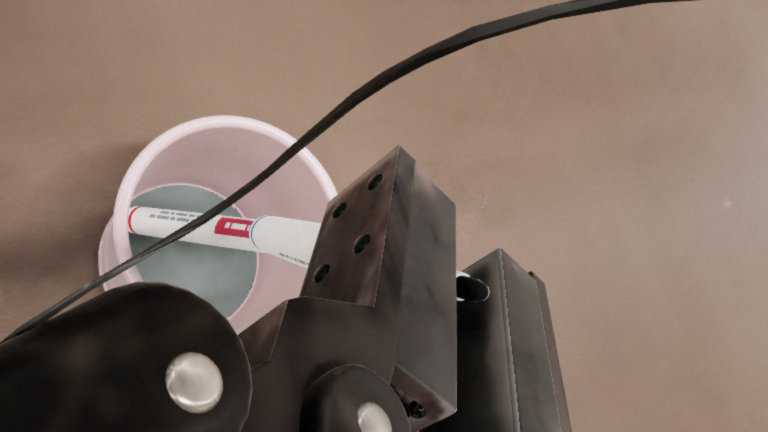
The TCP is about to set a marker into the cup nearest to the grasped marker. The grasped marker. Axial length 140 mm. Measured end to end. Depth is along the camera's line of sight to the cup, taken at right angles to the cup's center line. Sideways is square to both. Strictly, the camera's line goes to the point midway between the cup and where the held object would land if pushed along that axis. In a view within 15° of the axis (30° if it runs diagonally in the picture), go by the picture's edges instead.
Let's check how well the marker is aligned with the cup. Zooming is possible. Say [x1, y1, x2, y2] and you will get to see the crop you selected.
[0, 30, 390, 420]
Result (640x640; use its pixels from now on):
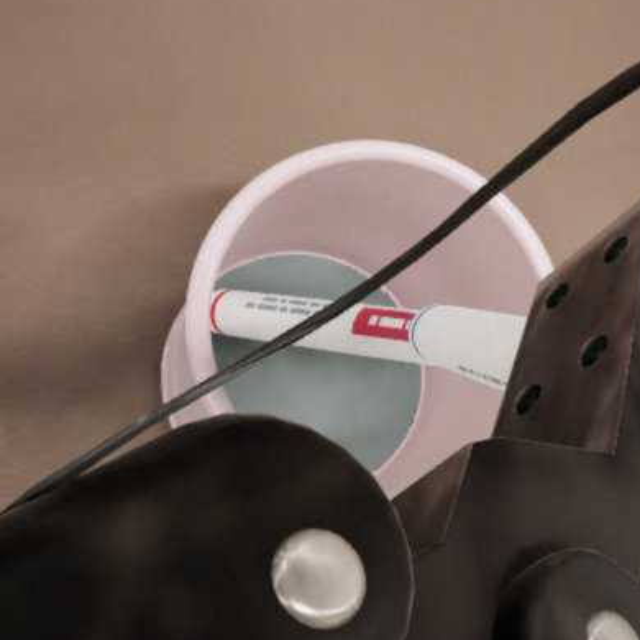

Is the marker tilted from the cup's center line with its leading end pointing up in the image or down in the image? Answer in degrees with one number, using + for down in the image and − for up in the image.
-10

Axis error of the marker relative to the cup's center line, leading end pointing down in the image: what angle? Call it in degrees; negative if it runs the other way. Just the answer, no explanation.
-10

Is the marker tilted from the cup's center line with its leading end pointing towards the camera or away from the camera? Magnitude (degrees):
away, 10 degrees

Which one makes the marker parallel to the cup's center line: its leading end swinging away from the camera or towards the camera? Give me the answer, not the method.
towards

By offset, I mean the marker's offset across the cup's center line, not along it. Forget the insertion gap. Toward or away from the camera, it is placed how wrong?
Too far away from the camera

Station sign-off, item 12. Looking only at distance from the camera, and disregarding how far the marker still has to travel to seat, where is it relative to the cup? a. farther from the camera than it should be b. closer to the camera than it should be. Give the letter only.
a

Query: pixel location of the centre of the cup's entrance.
(398, 322)

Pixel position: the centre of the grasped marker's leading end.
(431, 331)

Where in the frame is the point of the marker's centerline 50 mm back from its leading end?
(502, 351)

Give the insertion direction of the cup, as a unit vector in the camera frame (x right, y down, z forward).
[-0.51, 0.19, 0.84]

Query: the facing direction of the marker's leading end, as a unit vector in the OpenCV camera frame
[-0.45, -0.05, 0.89]

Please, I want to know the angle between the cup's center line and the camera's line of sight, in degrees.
20 degrees

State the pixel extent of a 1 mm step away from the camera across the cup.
4.2

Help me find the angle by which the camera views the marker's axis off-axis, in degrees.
16 degrees

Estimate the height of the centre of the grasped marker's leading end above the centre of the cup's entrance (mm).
1.4 mm

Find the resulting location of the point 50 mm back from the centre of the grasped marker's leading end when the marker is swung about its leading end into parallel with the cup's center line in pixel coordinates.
(519, 288)

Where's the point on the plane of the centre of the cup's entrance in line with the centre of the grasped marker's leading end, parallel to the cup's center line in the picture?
(429, 332)
